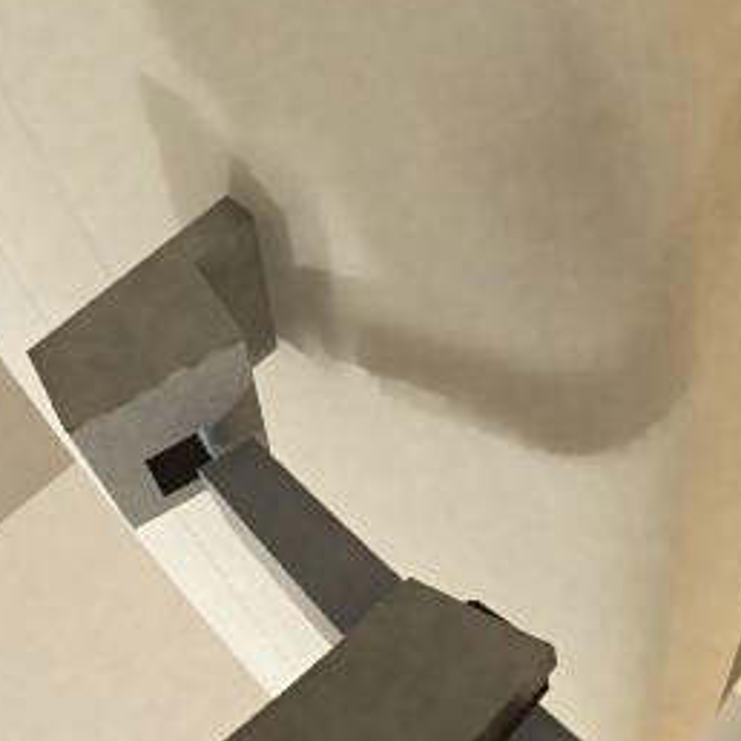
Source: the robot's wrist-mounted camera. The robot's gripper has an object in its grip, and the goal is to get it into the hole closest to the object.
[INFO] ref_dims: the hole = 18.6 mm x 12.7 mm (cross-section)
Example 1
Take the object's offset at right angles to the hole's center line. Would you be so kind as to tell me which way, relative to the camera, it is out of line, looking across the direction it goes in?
Away from the camera

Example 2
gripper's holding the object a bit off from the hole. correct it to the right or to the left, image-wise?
to the left

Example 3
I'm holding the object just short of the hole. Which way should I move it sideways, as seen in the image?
Left.

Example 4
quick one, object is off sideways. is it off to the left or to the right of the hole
to the right

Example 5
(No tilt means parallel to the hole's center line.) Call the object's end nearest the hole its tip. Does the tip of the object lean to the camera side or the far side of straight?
It leans to the far side, by 28°.

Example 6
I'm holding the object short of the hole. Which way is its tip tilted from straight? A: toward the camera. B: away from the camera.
B

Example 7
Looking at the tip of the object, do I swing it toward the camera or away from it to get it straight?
Toward
